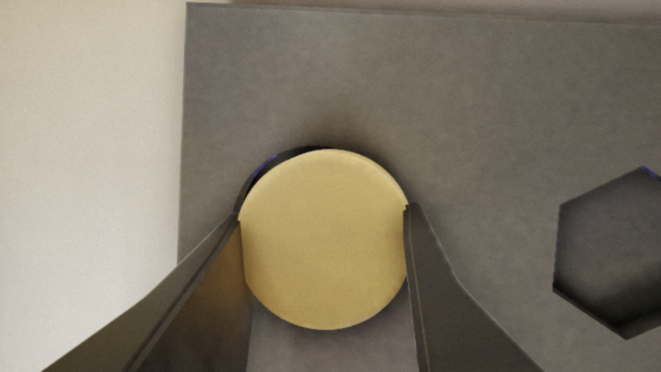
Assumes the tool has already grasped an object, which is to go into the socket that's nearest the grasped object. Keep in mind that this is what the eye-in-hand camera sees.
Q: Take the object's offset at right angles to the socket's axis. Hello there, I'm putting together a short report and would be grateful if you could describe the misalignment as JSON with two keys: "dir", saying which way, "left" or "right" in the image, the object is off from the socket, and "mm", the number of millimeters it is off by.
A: {"dir": "right", "mm": 3.3}
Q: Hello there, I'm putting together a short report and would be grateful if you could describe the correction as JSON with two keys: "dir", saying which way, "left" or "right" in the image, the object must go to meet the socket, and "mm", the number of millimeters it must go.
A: {"dir": "left", "mm": 3.3}
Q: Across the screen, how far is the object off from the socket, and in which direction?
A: 3.3 mm to the right
